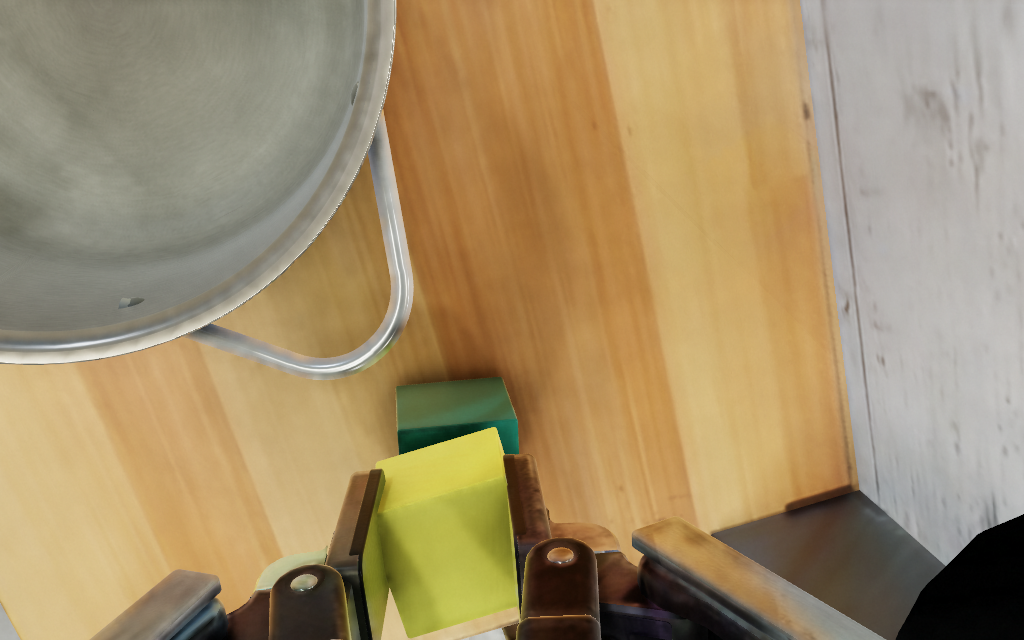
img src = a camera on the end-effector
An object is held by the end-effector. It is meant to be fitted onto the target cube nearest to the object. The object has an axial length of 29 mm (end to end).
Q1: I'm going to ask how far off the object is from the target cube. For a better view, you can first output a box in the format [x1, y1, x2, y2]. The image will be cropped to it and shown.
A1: [320, 390, 570, 640]
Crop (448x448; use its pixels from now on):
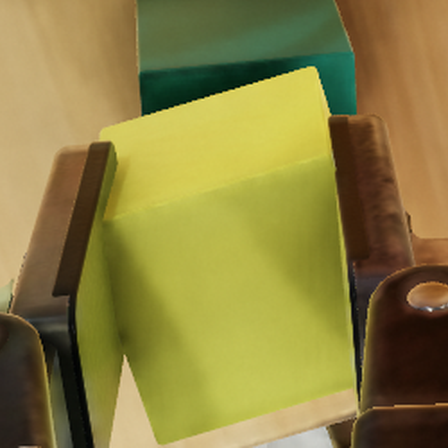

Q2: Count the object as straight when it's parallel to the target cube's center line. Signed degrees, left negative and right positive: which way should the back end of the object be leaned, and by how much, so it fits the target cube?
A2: +3°

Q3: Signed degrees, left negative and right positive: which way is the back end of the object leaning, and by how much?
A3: -3°

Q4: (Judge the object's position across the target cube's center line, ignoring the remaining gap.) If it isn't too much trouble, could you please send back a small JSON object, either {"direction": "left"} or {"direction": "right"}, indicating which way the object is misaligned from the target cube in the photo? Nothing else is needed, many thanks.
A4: {"direction": "left"}

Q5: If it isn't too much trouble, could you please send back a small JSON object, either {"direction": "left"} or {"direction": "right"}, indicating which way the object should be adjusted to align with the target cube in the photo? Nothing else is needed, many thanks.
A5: {"direction": "right"}

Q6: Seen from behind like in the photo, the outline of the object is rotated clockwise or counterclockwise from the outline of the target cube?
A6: counterclockwise

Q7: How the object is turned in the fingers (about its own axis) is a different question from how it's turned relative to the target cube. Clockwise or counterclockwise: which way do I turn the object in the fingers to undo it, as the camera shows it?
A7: clockwise

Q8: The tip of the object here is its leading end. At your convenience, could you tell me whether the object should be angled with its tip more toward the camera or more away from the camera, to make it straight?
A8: Toward

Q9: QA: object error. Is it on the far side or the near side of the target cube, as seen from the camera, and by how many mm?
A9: Near side, 0.9 mm

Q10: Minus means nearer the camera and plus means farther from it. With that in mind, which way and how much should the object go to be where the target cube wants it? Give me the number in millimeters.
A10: +0.9 mm
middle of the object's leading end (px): (239, 194)
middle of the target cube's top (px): (253, 159)
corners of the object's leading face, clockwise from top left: (99, 127), (315, 63), (375, 258), (166, 321)
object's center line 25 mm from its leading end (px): (242, 286)
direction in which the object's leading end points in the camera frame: [-0.08, -0.22, 0.97]
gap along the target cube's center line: 10.0 mm
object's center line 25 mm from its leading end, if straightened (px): (256, 302)
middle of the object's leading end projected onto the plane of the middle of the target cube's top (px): (233, 157)
